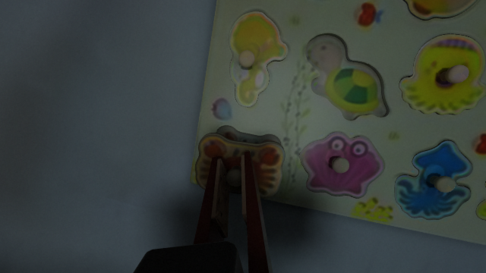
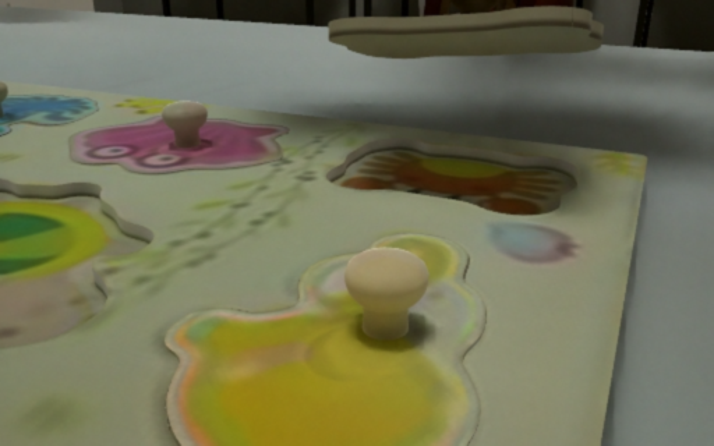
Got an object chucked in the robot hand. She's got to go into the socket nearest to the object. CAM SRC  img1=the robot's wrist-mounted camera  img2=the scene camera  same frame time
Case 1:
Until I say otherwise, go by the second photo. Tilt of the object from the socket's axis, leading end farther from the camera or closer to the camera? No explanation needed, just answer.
Closer
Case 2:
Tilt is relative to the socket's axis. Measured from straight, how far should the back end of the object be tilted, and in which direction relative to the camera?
15.9°, toward the camera
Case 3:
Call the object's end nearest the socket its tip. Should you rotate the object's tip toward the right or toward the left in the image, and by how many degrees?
Toward the left, 1.8°
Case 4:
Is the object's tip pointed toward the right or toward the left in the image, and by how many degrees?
Toward the right, 1.8°
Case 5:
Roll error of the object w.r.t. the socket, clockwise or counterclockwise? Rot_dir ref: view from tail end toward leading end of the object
Counterclockwise
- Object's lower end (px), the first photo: (239, 165)
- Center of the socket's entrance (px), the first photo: (245, 155)
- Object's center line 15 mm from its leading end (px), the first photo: (238, 178)
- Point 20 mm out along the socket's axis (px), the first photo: (242, 161)
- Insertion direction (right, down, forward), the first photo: [0.10, -0.13, 0.99]
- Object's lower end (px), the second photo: (465, 45)
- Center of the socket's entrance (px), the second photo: (452, 171)
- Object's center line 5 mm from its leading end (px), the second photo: (465, 23)
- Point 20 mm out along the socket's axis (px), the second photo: (457, 92)
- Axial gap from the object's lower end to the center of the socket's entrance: 31.0 mm
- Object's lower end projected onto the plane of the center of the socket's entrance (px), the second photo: (456, 171)
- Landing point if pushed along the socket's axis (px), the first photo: (243, 155)
